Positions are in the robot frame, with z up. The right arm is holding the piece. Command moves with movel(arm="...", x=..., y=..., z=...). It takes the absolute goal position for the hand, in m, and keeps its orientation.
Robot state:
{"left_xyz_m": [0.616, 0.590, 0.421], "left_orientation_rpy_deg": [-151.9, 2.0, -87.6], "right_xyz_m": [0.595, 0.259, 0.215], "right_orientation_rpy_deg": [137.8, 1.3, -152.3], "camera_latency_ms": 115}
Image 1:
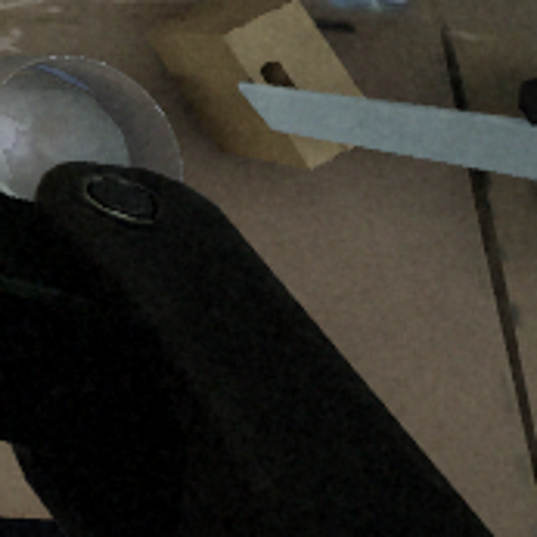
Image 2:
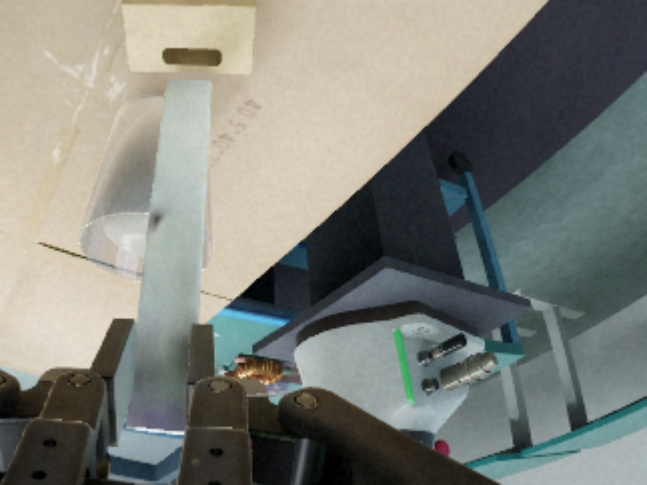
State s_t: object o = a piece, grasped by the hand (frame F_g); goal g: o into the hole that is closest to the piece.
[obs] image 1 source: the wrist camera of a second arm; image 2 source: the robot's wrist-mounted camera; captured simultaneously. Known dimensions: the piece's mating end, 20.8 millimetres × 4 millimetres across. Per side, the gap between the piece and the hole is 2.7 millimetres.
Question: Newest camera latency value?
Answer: 115 ms
